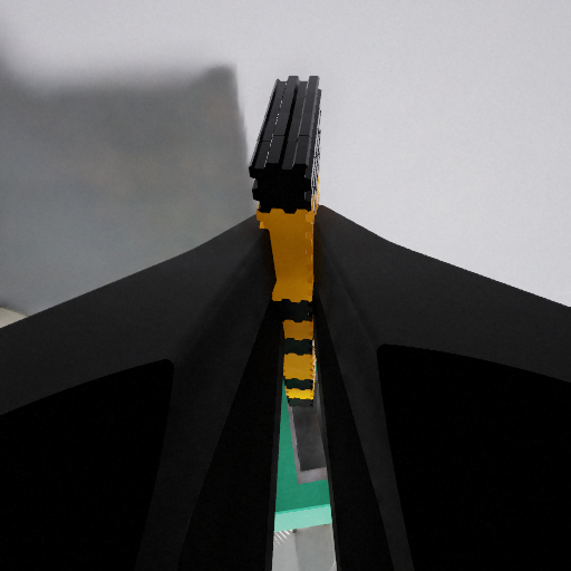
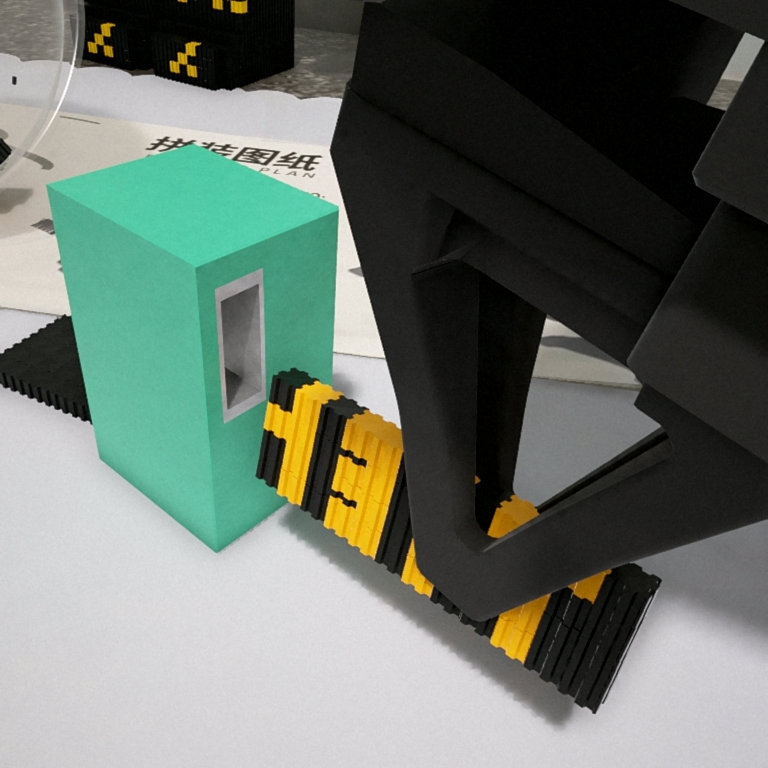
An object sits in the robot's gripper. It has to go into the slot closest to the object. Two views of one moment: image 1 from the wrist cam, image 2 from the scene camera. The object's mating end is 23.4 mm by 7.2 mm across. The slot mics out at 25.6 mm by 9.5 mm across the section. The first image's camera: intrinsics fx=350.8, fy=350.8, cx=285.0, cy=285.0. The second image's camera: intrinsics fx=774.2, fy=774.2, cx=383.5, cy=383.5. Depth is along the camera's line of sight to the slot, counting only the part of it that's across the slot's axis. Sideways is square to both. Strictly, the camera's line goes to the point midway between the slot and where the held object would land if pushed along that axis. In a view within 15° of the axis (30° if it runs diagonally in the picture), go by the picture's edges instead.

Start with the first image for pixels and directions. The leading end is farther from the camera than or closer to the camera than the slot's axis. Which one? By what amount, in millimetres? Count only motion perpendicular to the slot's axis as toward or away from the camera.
Farther, 12.6 mm
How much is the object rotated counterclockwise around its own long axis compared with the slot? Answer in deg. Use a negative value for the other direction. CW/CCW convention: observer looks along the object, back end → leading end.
-13.7
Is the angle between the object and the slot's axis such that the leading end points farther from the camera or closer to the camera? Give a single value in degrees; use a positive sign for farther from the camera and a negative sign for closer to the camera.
+0.8
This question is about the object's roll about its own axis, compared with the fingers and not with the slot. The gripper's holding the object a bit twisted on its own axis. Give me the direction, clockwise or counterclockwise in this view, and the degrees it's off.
Clockwise, 5.9°
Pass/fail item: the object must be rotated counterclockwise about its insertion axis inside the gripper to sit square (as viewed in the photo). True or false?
True
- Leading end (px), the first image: (304,369)
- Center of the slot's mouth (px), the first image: (309,422)
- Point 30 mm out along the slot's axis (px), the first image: (306,380)
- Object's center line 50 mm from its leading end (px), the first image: (299,255)
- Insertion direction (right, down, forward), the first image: [0.07, 0.63, 0.77]
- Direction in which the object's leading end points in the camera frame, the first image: [0.06, 0.62, 0.78]
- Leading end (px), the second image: (273,421)
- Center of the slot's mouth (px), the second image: (242,348)
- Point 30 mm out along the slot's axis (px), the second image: (356,417)
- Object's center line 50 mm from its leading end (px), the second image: (479,554)
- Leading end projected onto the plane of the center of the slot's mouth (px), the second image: (241,401)
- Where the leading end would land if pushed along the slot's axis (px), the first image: (305,382)
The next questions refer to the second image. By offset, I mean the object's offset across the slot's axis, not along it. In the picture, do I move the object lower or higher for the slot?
Move it higher in the picture.
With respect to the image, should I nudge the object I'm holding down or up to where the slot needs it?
up
